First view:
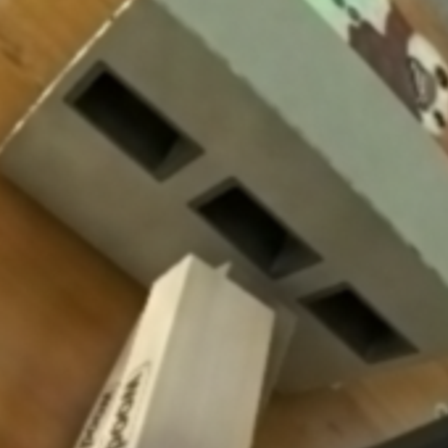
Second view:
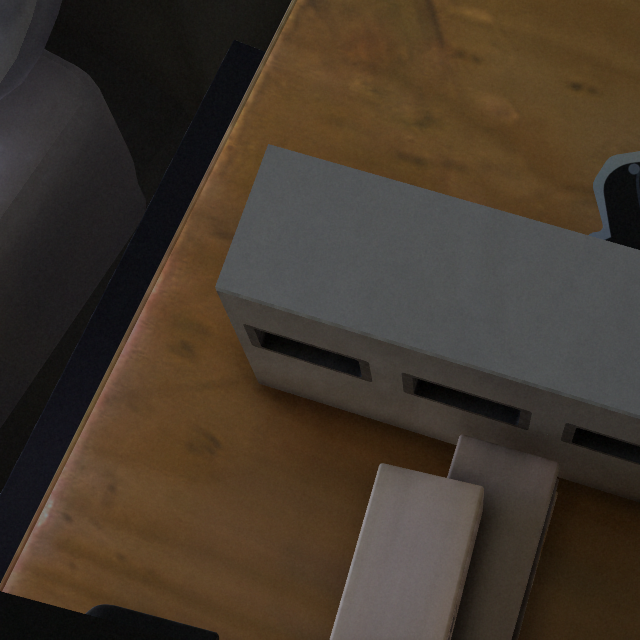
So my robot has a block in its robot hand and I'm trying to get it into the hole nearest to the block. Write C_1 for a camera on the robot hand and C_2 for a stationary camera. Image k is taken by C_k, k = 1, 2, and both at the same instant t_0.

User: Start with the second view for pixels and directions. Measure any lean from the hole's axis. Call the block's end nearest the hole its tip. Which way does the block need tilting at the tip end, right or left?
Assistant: Right
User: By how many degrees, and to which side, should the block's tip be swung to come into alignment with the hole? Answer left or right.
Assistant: 3 degrees, right
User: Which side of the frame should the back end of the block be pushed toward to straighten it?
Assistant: Left
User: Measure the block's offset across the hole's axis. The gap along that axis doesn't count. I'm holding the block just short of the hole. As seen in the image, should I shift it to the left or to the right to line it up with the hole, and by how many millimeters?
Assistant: To the right, 1.5 mm
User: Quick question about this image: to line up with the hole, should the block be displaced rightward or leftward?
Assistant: It should be displaced rightward.
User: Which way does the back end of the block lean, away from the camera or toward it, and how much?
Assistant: Toward the camera, 12 degrees.
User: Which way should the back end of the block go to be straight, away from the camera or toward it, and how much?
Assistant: Away from the camera, 12 degrees.
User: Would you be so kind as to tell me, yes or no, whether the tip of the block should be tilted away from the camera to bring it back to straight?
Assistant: No
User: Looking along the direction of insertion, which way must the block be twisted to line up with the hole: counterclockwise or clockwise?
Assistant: clockwise
